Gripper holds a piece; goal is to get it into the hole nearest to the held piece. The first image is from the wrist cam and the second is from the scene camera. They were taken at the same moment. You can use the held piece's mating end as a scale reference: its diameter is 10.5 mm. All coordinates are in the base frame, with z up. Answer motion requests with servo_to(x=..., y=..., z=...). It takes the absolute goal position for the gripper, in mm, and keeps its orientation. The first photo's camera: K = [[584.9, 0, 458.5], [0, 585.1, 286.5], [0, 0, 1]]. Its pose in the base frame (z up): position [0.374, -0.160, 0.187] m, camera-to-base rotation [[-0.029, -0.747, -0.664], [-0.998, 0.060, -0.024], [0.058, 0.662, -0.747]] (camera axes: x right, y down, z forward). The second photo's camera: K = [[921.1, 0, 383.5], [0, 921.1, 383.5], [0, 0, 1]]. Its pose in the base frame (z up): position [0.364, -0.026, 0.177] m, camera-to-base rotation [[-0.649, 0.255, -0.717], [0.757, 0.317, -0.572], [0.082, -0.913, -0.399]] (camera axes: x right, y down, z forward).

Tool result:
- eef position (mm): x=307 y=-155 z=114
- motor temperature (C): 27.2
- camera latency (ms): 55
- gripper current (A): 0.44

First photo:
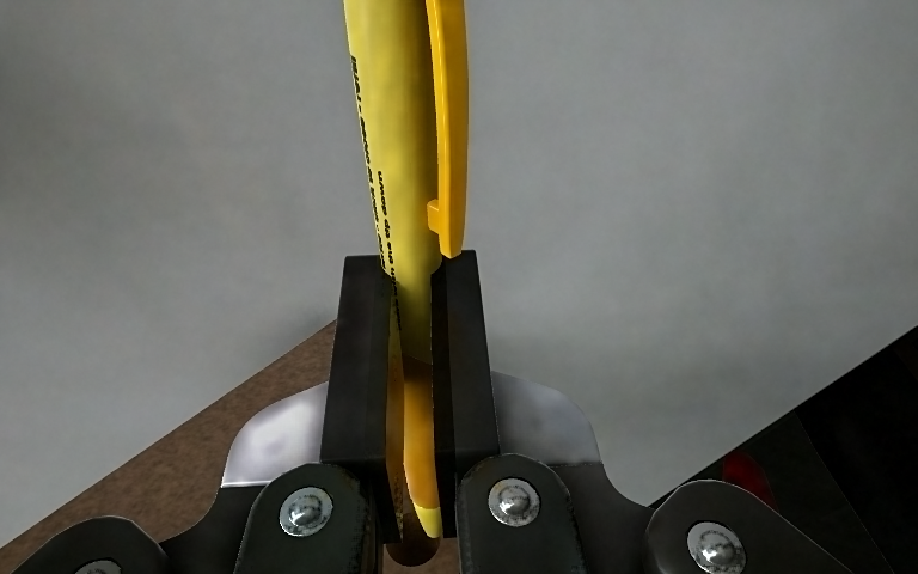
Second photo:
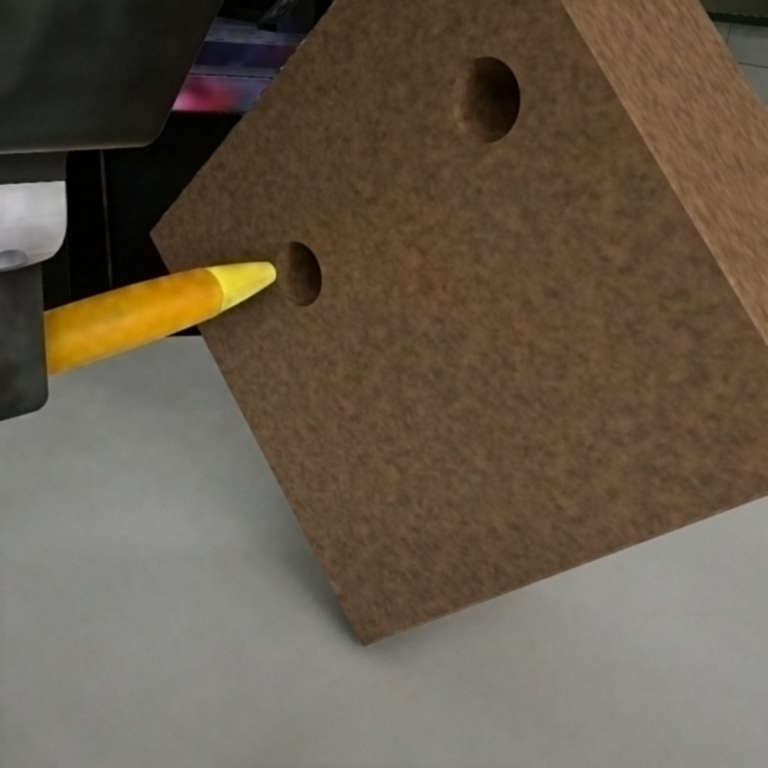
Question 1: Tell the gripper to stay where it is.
servo_to(x=307, y=-155, z=114)
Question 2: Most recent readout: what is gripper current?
0.44 A
